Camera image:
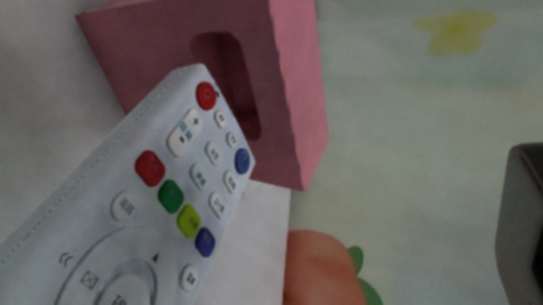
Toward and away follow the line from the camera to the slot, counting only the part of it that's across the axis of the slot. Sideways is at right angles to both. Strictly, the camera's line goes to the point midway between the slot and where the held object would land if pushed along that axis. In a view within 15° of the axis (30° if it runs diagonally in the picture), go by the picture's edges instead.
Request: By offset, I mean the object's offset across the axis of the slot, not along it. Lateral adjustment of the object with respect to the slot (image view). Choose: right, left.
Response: Left

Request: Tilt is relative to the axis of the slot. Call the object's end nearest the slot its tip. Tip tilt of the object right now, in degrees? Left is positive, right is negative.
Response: +7°

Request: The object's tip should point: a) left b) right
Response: b

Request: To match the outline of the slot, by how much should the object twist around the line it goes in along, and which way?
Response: Clockwise, 8°.

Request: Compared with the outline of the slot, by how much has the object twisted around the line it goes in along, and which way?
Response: Anticlockwise, 8°.

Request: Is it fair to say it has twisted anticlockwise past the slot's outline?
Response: Yes
